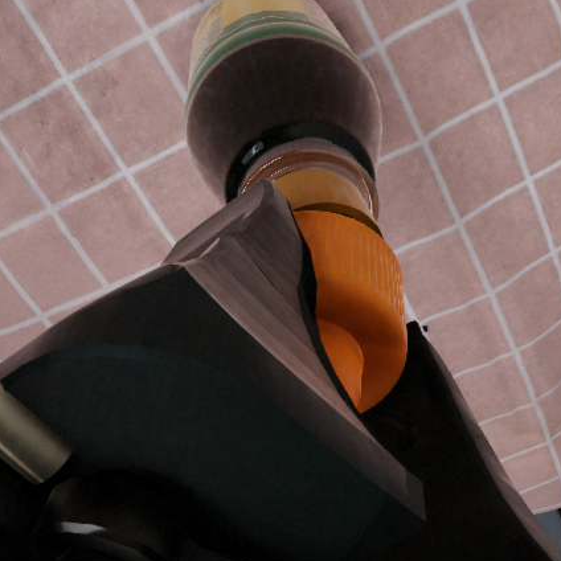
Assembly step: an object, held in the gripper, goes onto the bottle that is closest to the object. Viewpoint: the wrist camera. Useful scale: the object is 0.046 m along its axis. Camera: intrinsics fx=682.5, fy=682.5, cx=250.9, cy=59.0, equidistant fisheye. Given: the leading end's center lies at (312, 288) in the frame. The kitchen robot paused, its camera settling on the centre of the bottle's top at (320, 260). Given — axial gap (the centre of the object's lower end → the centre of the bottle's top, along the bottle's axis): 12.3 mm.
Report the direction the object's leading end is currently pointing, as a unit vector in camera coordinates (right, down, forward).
[0.12, -0.26, 0.96]
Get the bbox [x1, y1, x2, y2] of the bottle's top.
[254, 202, 385, 312]
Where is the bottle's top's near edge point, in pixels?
(306, 204)
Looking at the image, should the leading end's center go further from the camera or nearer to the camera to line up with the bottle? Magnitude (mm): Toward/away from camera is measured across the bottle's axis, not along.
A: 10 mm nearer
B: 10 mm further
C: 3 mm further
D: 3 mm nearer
C
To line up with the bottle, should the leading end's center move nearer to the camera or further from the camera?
Further
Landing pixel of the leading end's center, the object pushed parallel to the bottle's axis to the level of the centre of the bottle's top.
(303, 250)
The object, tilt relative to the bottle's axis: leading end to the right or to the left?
Right
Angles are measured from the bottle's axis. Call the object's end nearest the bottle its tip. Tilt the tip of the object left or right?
Left
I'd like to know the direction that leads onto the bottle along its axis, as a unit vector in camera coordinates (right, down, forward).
[-0.06, -0.28, 0.96]
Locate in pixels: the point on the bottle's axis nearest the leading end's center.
(330, 297)
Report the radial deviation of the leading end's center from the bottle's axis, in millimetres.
4
